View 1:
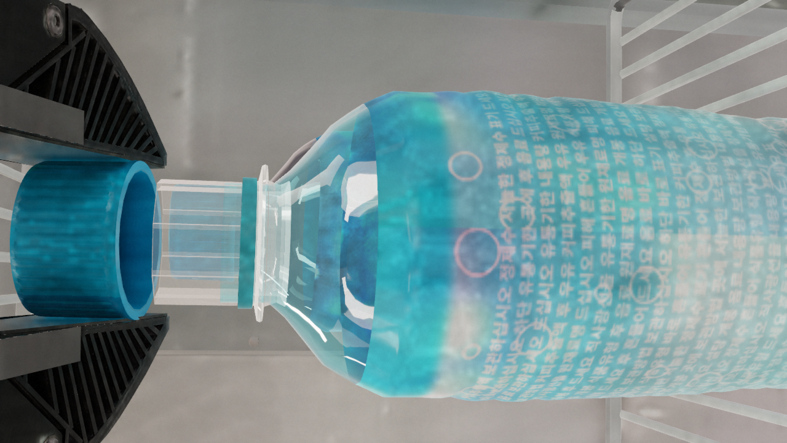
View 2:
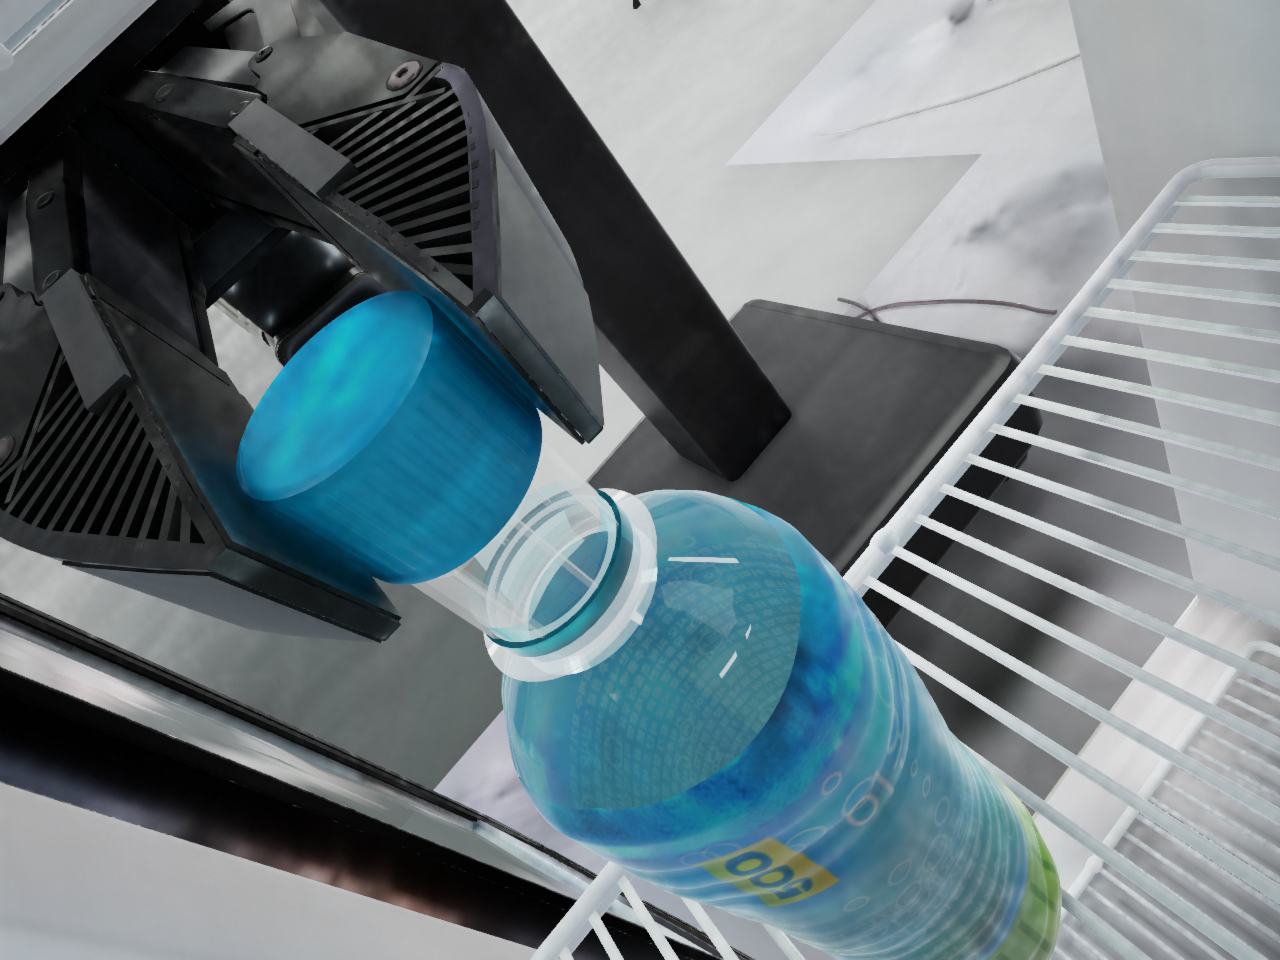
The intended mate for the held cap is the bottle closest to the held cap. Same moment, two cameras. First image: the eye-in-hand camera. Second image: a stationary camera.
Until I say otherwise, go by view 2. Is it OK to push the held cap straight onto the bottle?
No. Tilt the held cap's back end 10° away from the camera, pivoting on its leading end. Shift the held cap 4 mm toward the camera. Then slide it straight on.
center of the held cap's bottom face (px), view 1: (141, 240)
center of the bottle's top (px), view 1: (157, 240)
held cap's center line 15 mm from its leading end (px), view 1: (65, 239)
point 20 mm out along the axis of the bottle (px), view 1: (54, 238)
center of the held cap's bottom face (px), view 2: (445, 477)
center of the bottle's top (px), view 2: (467, 499)
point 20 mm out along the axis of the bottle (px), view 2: (348, 402)
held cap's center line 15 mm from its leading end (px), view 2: (363, 412)
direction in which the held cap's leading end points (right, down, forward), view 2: [0.46, 0.52, 0.72]
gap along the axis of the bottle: 3 mm
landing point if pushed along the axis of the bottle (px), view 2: (460, 489)
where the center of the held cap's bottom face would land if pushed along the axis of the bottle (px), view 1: (156, 240)
